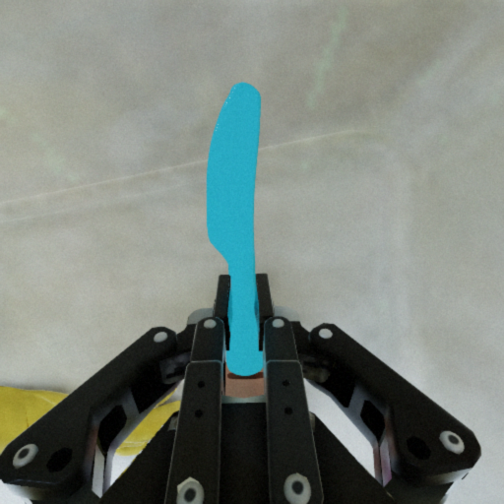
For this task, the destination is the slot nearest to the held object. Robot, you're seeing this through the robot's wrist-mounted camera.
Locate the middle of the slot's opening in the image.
(246, 375)
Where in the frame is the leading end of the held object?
(245, 373)
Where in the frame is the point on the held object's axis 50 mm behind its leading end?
(243, 321)
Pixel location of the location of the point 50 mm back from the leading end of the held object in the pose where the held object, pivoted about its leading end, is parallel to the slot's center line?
(243, 309)
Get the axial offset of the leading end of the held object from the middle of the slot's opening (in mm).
4.7 mm
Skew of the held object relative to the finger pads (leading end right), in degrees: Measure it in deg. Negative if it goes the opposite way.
1
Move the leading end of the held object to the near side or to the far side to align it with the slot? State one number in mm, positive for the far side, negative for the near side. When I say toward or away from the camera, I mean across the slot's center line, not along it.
3.1
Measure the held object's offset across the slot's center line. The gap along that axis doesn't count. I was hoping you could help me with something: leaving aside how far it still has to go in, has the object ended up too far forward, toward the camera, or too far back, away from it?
forward
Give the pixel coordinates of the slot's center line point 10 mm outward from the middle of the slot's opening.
(246, 364)
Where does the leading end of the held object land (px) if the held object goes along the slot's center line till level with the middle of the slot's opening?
(245, 378)
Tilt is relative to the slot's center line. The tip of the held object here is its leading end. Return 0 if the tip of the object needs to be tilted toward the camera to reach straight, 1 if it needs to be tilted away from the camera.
0
